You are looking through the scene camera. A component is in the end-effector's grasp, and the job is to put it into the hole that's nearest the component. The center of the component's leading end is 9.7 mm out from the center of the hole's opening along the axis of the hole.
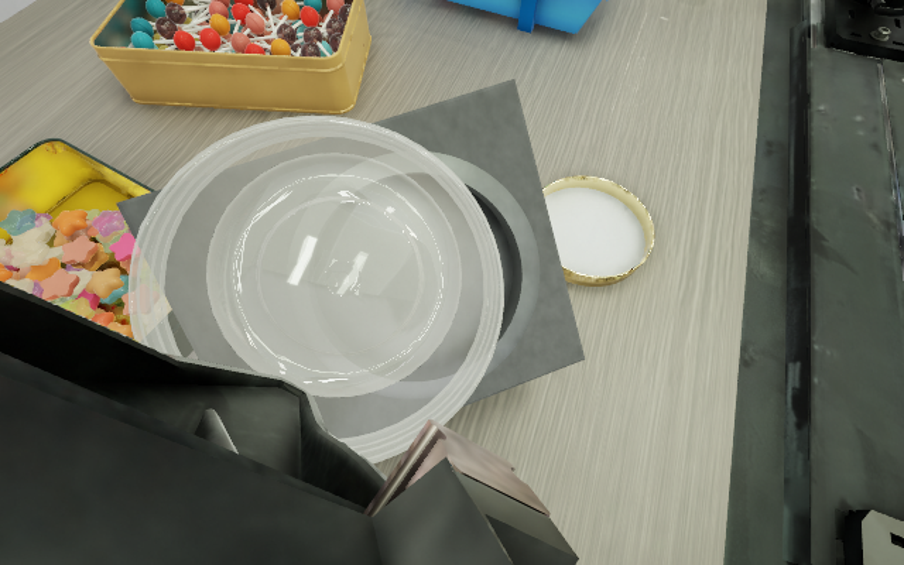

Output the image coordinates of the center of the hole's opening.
(420, 283)
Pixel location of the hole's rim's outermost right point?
(522, 279)
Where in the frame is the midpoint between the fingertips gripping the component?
(245, 394)
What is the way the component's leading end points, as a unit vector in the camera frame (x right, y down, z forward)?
[-0.22, -0.14, 0.97]
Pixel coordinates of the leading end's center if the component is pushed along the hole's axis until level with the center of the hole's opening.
(345, 271)
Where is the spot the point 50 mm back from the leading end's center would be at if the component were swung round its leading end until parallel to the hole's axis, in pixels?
(323, 319)
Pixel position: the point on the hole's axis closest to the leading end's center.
(422, 288)
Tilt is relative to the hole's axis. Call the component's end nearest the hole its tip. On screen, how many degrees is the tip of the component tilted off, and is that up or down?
4°, down
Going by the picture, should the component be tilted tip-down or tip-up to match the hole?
tip-up
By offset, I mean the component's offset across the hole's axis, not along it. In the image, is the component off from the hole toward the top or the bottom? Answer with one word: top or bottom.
top
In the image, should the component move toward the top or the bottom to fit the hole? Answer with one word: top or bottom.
bottom
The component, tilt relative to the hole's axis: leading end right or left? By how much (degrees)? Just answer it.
left, 3 degrees
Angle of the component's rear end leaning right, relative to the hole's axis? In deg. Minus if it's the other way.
3
